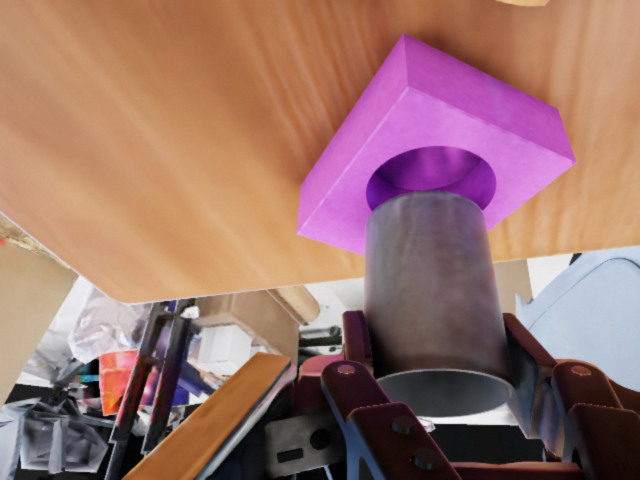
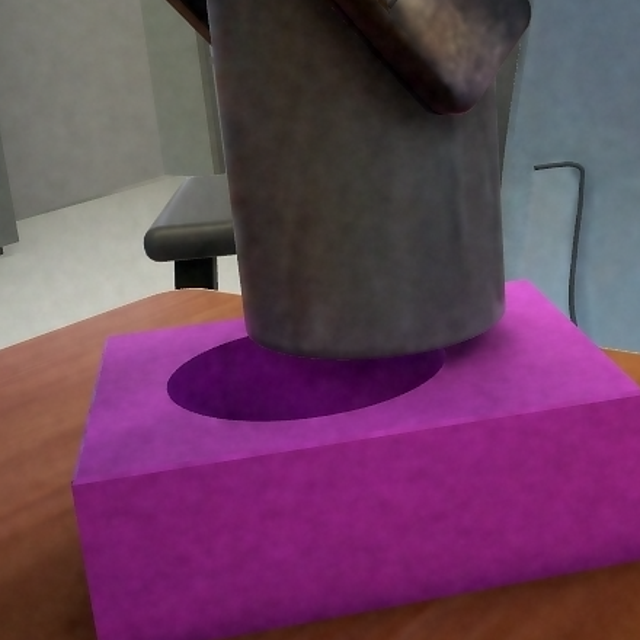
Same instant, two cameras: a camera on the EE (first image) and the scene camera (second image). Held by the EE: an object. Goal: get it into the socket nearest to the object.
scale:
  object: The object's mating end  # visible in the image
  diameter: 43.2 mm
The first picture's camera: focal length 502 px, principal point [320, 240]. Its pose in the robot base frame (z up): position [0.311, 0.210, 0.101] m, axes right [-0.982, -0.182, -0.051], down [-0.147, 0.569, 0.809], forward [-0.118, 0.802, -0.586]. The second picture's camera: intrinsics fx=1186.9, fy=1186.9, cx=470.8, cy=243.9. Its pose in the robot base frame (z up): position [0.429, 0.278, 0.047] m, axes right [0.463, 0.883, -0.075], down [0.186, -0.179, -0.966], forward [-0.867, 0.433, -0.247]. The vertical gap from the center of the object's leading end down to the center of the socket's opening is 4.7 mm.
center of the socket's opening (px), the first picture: [429, 193]
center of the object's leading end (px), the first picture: [424, 228]
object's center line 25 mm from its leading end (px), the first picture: [428, 287]
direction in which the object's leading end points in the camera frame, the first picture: [0.06, -0.82, 0.57]
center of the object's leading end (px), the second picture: [376, 317]
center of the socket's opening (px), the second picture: [307, 366]
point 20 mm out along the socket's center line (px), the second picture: [294, 245]
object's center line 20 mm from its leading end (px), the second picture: [367, 199]
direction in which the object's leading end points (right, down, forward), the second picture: [0.06, 0.97, 0.24]
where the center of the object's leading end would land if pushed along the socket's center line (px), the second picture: [379, 344]
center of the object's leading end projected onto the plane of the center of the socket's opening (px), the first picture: [423, 217]

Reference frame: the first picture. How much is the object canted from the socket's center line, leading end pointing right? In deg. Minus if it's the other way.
0.6

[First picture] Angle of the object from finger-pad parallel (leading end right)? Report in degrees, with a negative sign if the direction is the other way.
2.6

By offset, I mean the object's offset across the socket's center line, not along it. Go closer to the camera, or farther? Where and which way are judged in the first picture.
Closer.

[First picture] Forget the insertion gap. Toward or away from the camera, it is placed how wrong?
Too far away from the camera

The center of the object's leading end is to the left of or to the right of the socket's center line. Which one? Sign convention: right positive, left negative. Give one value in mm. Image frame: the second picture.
12

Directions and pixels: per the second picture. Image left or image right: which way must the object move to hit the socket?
Image left

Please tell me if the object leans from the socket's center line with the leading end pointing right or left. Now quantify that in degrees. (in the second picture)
0.9 degrees left
